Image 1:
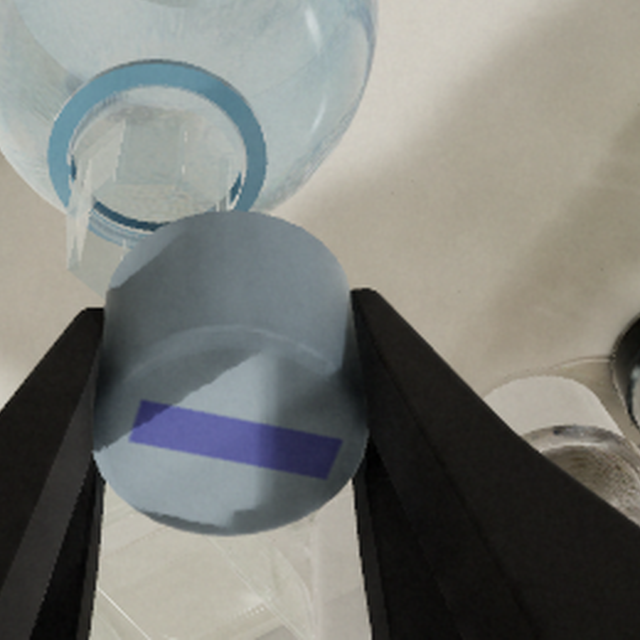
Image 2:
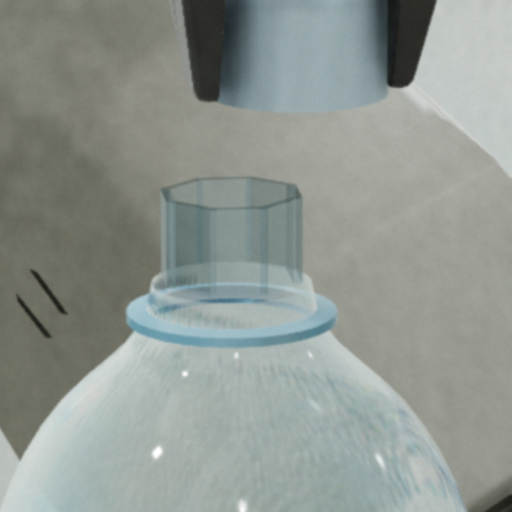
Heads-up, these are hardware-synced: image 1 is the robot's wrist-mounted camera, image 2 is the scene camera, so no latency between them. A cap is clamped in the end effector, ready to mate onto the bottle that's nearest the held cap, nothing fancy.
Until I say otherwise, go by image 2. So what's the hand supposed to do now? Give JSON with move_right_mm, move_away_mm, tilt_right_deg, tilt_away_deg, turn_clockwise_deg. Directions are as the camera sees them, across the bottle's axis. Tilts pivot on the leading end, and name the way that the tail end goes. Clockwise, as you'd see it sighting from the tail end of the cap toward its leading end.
{"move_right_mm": -10.1, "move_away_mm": -4.0, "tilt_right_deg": 0, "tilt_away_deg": 1, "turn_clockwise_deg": 0}
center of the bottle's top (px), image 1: (147, 244)
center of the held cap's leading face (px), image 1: (229, 312)
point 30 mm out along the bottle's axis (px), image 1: (123, 440)
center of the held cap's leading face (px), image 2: (296, 91)
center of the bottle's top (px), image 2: (231, 192)
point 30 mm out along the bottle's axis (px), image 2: (230, 2)
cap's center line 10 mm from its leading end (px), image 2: (296, 28)
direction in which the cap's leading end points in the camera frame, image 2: [0.01, 0.96, 0.28]
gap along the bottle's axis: 15 mm
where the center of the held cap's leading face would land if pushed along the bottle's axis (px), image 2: (296, 186)
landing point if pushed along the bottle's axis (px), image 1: (228, 228)

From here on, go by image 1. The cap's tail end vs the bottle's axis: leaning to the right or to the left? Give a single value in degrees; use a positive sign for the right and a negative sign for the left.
+0.4

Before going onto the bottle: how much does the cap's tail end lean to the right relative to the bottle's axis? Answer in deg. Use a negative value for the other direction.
+0.4
